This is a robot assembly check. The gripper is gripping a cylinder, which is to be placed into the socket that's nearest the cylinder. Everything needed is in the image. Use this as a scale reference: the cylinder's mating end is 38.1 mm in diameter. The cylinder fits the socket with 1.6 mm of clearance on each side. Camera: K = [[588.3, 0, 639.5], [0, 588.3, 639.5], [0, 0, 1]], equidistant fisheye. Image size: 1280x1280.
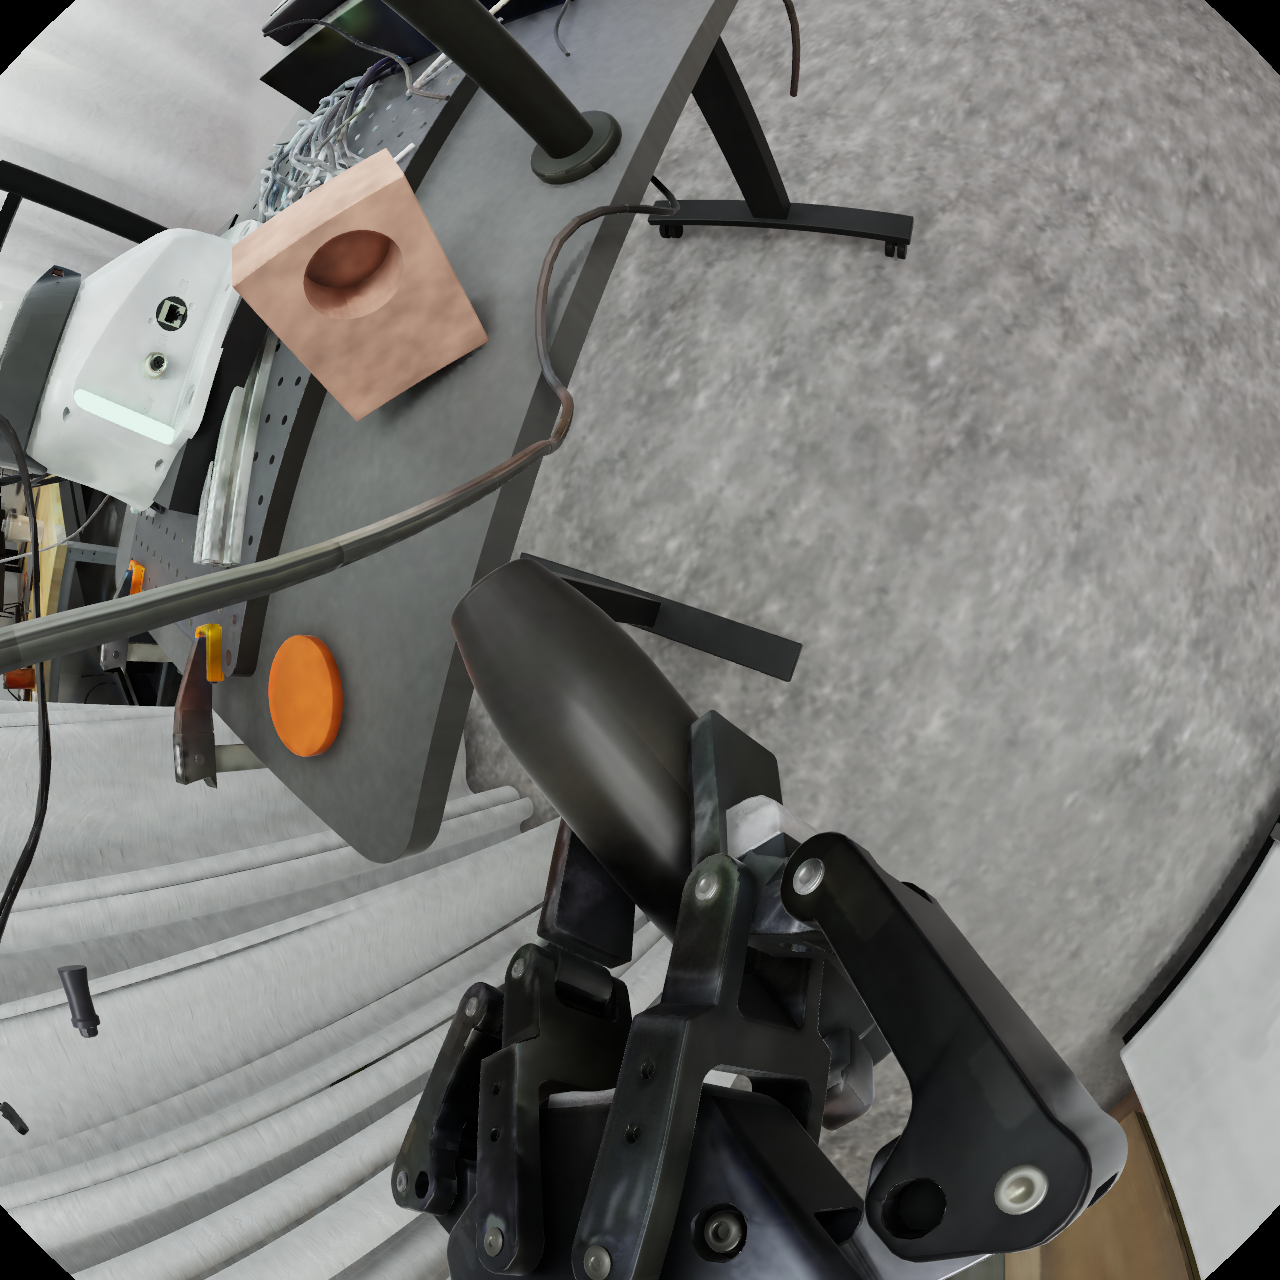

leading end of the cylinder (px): [490, 588]
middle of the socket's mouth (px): [354, 276]
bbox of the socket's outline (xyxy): [303, 229, 404, 319]
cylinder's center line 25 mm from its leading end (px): [553, 672]
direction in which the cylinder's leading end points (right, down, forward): [-0.62, -0.78, 0.06]

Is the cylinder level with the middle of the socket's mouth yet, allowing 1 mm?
no
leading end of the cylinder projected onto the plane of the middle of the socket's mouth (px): [359, 275]

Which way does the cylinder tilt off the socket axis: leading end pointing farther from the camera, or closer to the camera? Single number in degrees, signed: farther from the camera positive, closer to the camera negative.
-10

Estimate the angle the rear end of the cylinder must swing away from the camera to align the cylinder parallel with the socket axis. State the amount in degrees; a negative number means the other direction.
-10

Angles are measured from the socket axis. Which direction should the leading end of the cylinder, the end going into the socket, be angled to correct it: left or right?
right

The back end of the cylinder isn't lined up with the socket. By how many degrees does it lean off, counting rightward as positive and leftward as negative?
+11°
